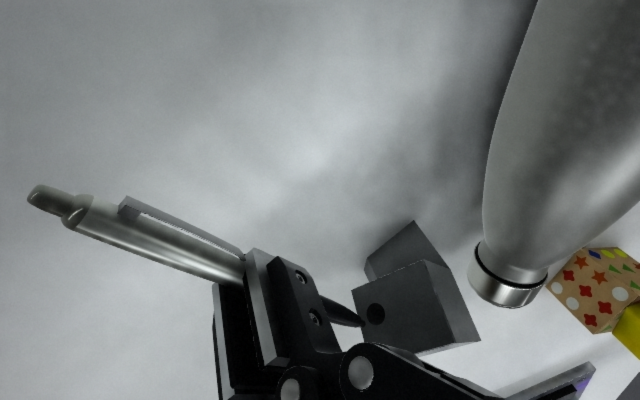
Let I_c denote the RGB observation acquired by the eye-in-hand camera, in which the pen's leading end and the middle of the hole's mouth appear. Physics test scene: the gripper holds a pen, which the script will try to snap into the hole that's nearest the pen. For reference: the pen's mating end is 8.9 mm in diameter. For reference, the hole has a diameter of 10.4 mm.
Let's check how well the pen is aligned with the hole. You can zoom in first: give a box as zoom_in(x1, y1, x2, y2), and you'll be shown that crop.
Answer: zoom_in(310, 260, 410, 360)
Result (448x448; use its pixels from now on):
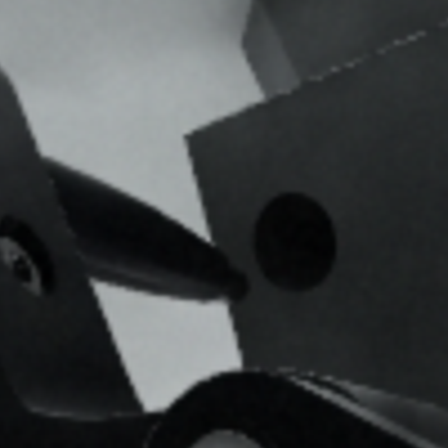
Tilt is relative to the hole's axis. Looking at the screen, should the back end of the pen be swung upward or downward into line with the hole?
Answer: downward
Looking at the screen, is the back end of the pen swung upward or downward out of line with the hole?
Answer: upward
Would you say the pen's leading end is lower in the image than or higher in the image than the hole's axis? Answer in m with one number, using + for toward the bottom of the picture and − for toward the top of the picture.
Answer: 0.005
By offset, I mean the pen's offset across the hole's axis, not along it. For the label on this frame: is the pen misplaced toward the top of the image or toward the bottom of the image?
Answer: Bottom
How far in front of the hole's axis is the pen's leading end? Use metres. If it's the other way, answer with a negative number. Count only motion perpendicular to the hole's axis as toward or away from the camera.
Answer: -0.005
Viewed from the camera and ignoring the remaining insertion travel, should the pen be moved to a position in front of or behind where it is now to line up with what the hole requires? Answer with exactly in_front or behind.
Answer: in_front
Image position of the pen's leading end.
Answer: (237, 286)
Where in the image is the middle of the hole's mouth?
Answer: (293, 242)
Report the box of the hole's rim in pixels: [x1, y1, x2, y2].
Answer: [253, 192, 335, 292]
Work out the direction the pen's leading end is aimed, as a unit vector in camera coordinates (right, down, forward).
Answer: [0.59, 0.46, 0.66]
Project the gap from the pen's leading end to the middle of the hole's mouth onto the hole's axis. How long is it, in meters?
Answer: 0.003 m
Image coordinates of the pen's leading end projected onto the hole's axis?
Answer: (277, 241)
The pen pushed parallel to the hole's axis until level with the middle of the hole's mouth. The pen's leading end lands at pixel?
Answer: (254, 287)
